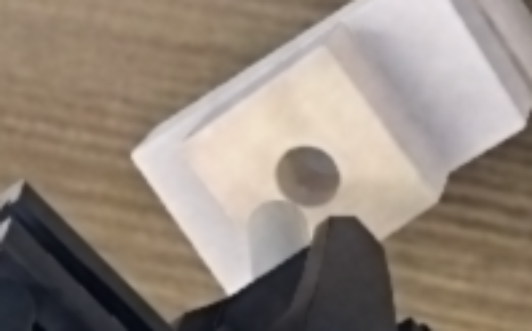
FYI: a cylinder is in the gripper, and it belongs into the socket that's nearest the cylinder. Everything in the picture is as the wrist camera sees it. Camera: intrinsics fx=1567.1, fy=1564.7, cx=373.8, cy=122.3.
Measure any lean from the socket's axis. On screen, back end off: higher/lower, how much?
Lower, 4°

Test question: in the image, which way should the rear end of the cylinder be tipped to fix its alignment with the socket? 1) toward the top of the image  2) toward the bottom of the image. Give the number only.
1

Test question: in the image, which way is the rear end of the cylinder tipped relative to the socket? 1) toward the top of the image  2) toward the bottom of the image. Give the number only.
2

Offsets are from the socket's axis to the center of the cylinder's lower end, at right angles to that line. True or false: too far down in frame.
True

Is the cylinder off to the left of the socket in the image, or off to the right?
It's off to the left.

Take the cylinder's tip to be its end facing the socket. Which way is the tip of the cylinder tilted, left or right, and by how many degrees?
Left, 17 degrees
